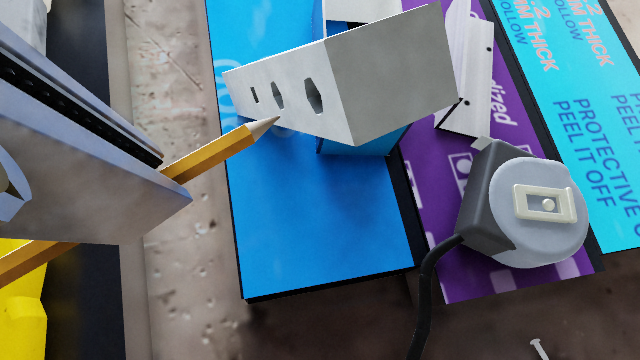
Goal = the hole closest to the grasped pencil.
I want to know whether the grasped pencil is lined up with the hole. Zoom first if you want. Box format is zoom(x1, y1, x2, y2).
zoom(190, 50, 340, 200)
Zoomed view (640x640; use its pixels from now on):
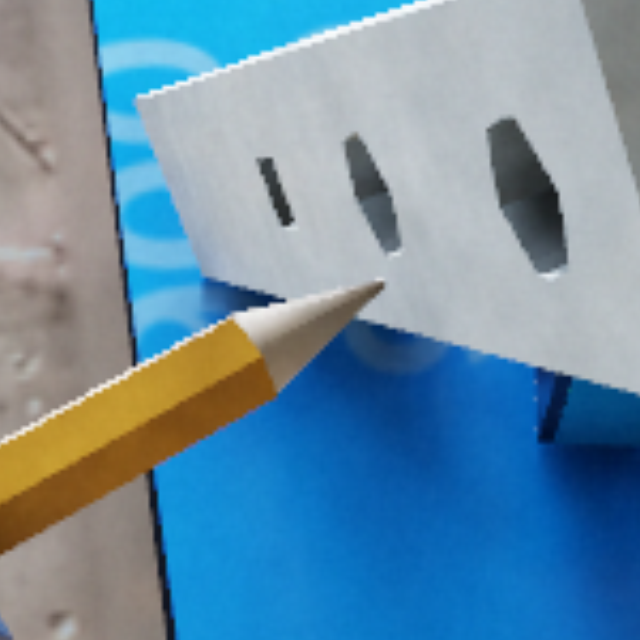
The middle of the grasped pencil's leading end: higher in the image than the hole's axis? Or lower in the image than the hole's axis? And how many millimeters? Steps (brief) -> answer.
Leading end at x=384, y=282, hole at x=372, y=196
Gap along the axis ≈ 1.5 mm
Pushed straight in, it lands at x=402, y=275
Its miss has a component of 84.7 px toward the bottom of the picture
Scale that way ≈ 13.4 px/mm
Offset = 84.7 / 13.4 = 6.3 mm
Answer: Lower, 6.3 mm
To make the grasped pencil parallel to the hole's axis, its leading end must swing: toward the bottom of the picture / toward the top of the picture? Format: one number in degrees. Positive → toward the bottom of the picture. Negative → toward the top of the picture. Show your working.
Leading end at x=384, y=282
20 mm back along its center line: x=156, y=410
If it were straight, that would be at x=137, y=378
The difference has a component of 36.3 px toward the bottom of the picture
At about 13.91 px/mm, that's 36.3 / 13.91 = 2.6 mm
Its back end leans asin(2.6 / 20) = 7° that way, so its leading end points toward the top of the picture
Answer: +7
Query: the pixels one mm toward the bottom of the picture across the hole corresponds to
13.6
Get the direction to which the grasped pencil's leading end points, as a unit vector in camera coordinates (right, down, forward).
[0.80, -0.52, 0.31]
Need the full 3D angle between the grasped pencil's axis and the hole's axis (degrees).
9°
